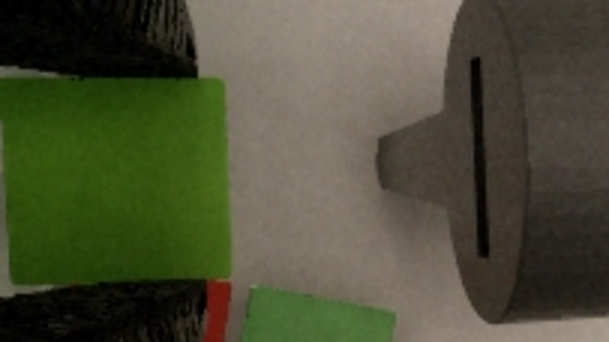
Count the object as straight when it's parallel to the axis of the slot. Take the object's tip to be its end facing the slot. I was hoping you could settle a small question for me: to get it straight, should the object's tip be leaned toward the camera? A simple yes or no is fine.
No
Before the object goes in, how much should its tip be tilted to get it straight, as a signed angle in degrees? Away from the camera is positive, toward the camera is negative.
+7°
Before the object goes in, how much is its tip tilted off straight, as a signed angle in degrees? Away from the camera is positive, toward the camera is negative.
-7°
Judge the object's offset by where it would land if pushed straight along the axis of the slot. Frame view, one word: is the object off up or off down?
down
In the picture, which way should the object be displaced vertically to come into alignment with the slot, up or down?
Up
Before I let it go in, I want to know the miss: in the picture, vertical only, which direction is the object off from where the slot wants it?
Down
